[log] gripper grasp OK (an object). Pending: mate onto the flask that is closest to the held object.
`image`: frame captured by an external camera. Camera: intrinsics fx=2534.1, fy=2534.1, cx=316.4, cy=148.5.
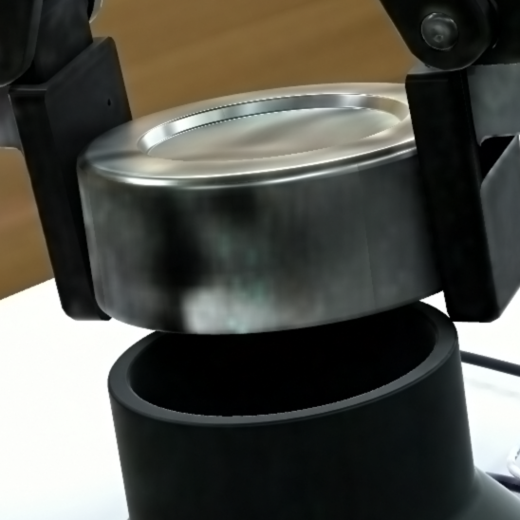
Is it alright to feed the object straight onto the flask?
Not yet. Tilt the object's back end 4° towards the camera, pivoting on its bottom. Move the object 3.0 mm left and 17.6 mm towards the camera. Then push it straight on.

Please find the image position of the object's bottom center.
[291, 273]

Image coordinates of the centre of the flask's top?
[281, 352]

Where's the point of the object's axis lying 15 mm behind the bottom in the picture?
[278, 172]

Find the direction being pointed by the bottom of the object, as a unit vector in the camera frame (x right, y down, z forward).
[0.12, 0.97, 0.22]

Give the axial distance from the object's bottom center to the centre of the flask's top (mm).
5.0

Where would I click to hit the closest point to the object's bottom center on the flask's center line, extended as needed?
[277, 318]

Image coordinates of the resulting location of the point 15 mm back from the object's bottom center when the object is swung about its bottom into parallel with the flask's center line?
[277, 174]

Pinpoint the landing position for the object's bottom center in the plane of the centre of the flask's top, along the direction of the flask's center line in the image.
[296, 305]
